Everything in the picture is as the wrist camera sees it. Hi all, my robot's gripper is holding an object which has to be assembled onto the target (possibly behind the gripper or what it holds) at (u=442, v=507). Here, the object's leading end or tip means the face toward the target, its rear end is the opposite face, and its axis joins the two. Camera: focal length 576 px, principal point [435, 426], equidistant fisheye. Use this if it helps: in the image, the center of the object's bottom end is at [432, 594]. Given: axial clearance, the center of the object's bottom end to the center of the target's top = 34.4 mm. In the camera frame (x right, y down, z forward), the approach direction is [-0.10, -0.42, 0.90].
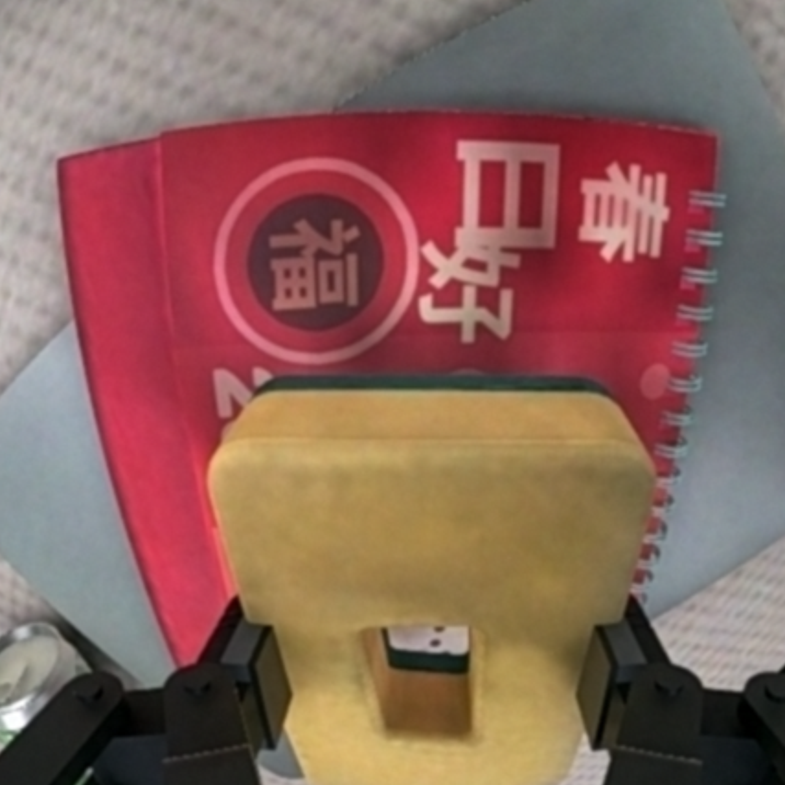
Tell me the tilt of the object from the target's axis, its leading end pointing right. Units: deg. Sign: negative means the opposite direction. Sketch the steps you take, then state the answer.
Leading end at [432, 594]
20 mm back along its center line: [431, 658]
If it were straight, that would be at [441, 655]
The difference has a component of 9.8 px left
At about 4.74 px/mm, that's 9.8 / 4.74 = 2.1 mm
Its rear end leans asin(2.1 / 20) = 6° that way, so its leading end points right
Answer: 6
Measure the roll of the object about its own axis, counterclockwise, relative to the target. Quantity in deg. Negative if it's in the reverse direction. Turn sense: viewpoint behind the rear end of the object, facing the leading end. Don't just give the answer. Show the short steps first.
Across its leading end, its midline runs from [283, 589] to [581, 591]
Matched to the target, that would run from [283, 588] to [581, 592]
So it's rolled about 1° counterclockwise
Answer: 1
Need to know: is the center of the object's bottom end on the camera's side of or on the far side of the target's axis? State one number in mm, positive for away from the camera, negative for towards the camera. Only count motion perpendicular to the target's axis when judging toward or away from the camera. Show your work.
Leading end at [432, 594], target at [442, 507]
Gap along the axis ≈ 34.4 mm
Pushed straight on, it lands at [421, 514]
Its miss has a component of 3.9 px away from the camera
Scale that way ≈ 2.89 px/mm
Offset = 3.9 / 2.89 = 1.3 mm
Answer: 1.3
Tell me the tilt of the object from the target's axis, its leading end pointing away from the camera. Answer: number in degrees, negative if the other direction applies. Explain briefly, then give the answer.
Leading end at [432, 594]
20 mm back along its center line: [431, 658]
If it were straight, that would be at [441, 655]
The difference has a component of 1.9 px away from the camera
At about 3.08 px/mm, that's 1.9 / 3.08 = 0.6 mm
Its rear end leans asin(0.6 / 20) = 2° that way, so its leading end points towards the camera
Answer: -2
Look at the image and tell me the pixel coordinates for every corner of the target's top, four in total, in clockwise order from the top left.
[150, 124], [719, 137], [605, 706], [260, 729]
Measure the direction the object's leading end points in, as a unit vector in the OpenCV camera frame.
[0.00, -0.46, 0.89]
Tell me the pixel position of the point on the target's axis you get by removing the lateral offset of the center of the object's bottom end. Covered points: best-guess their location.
[457, 585]
